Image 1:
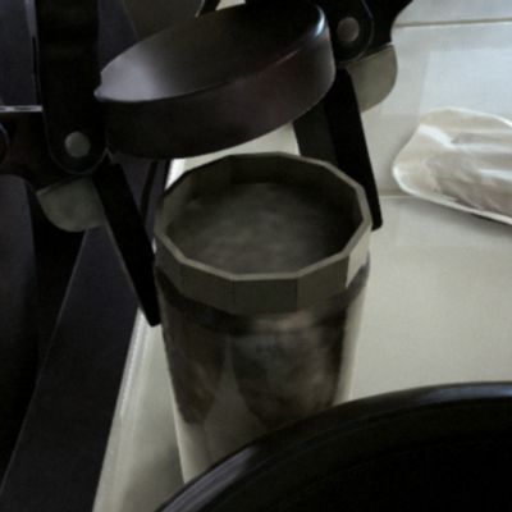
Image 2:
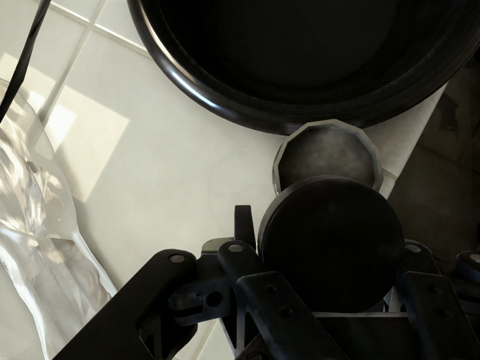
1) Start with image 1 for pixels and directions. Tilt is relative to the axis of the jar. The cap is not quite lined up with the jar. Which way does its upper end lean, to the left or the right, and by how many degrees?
To the left, 13°

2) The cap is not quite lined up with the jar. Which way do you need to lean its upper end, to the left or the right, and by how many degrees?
To the right, 13°

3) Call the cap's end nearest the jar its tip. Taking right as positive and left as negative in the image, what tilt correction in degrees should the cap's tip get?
-13°

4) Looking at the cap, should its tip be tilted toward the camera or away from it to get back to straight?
away

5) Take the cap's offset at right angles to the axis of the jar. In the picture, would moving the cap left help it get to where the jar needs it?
No

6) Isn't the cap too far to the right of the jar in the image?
No

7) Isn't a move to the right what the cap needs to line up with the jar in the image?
Yes

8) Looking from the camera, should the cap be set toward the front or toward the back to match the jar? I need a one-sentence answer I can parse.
It should be set toward the front.

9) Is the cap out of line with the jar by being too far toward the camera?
No
